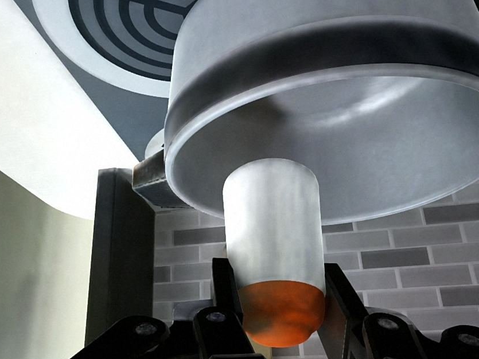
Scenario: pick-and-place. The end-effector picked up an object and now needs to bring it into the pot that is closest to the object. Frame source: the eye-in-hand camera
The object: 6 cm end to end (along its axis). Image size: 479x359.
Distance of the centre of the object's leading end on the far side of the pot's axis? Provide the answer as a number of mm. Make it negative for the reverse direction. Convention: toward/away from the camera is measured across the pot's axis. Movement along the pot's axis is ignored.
-7

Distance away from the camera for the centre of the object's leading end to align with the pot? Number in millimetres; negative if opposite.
7

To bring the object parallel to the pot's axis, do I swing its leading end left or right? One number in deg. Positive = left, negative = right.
0

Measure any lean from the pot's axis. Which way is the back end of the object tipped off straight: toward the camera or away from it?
The back end is tipped toward the camera.

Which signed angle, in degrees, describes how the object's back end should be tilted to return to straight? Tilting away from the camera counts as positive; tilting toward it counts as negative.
+12°
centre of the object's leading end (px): (269, 183)
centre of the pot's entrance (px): (328, 173)
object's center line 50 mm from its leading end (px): (278, 311)
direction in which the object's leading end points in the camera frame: [0.04, -0.83, 0.56]
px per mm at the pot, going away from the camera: 1.1
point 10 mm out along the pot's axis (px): (331, 197)
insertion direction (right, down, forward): [-0.01, -0.93, 0.38]
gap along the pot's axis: 5 mm
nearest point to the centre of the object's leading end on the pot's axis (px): (329, 185)
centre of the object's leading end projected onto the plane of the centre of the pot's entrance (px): (268, 172)
